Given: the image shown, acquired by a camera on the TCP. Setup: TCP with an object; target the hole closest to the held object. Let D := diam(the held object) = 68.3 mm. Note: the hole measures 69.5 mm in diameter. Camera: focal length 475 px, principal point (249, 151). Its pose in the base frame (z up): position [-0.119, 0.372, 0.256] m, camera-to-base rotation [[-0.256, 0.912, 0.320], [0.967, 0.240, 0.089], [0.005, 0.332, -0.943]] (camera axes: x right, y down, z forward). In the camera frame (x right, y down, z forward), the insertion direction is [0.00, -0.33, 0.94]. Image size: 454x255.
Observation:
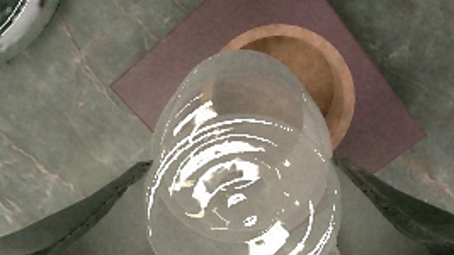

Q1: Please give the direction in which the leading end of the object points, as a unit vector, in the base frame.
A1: [0.03, -0.01, -1.00]
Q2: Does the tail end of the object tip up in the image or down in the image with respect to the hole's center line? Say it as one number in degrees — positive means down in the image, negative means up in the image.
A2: -1
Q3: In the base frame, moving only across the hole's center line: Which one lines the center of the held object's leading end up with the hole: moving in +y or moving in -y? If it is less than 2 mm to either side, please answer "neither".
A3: +y
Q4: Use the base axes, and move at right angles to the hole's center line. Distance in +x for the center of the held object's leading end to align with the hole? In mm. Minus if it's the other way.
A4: -9.3
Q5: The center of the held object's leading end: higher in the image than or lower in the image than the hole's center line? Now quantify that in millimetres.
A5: 4.6 mm lower
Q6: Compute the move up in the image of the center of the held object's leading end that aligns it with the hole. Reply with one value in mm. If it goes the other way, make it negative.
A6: 4.6
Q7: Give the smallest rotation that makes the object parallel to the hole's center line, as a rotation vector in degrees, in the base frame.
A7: [1, 2, 0]
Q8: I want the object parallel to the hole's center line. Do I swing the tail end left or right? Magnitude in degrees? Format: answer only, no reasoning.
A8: 1° left
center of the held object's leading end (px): (241, 117)
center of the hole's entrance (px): (277, 103)
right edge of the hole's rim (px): (344, 103)
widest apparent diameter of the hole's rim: 133 px
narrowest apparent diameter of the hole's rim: 128 px
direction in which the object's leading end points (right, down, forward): [-0.02, -0.31, 0.95]
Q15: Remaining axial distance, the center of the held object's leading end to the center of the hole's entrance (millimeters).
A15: Hard to tell when looking along the axis: probably 0 to 17 mm. A look from the side would help.
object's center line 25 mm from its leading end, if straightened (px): (240, 132)
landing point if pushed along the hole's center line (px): (241, 112)
